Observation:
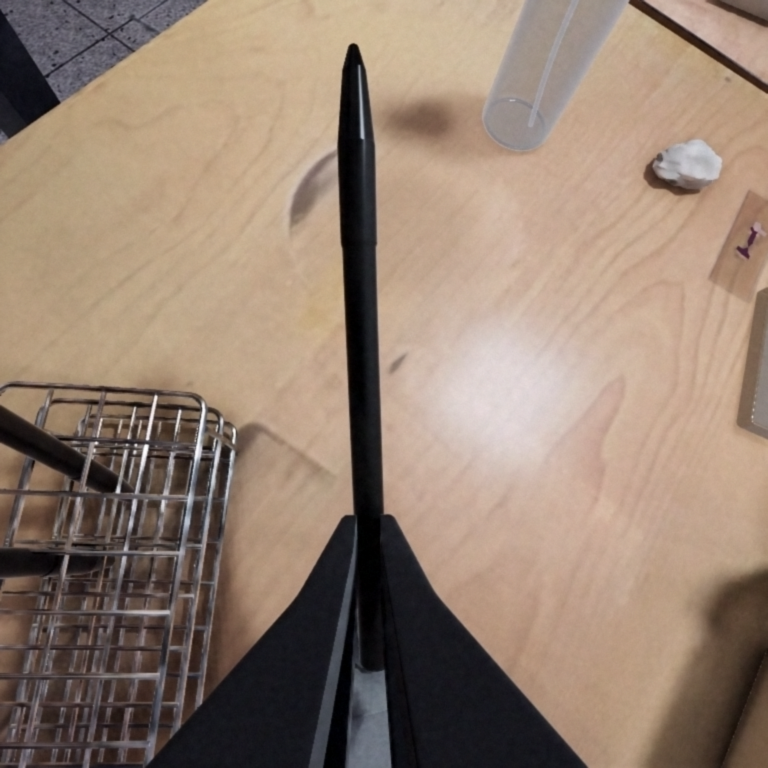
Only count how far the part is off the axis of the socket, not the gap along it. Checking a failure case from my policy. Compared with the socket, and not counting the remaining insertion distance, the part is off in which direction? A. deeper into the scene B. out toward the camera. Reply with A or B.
B

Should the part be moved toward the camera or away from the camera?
away from the camera

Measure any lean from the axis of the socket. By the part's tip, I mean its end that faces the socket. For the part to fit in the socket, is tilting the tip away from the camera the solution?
Yes

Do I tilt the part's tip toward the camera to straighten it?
No.

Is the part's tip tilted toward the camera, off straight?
Yes.

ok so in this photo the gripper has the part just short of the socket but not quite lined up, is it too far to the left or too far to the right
too far to the right

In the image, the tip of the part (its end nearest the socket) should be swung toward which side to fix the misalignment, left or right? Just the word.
left
